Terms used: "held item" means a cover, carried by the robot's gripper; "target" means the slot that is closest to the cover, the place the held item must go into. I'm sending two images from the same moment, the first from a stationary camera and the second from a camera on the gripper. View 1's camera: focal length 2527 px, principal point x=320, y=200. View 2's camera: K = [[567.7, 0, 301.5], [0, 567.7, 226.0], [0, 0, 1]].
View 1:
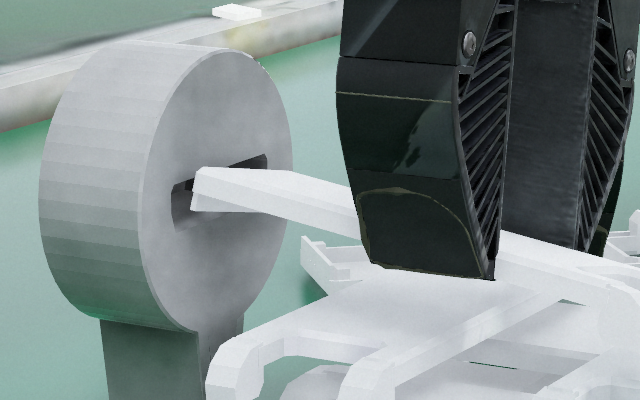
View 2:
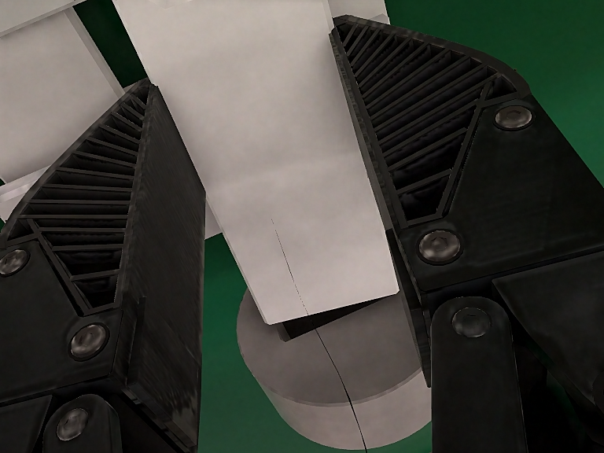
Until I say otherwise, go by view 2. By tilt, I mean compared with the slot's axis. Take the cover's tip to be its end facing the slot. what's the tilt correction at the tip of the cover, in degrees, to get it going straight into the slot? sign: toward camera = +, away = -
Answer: -7°
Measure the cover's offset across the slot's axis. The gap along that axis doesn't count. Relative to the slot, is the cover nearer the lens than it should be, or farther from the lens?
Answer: Nearer
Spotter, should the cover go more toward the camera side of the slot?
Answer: No
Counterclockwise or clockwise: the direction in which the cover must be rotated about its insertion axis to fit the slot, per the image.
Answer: counterclockwise
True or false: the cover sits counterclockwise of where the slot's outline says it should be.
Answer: False.
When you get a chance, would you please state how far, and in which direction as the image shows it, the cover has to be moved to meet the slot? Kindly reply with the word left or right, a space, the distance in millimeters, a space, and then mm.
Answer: right 2.2 mm
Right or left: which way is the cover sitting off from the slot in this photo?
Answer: left
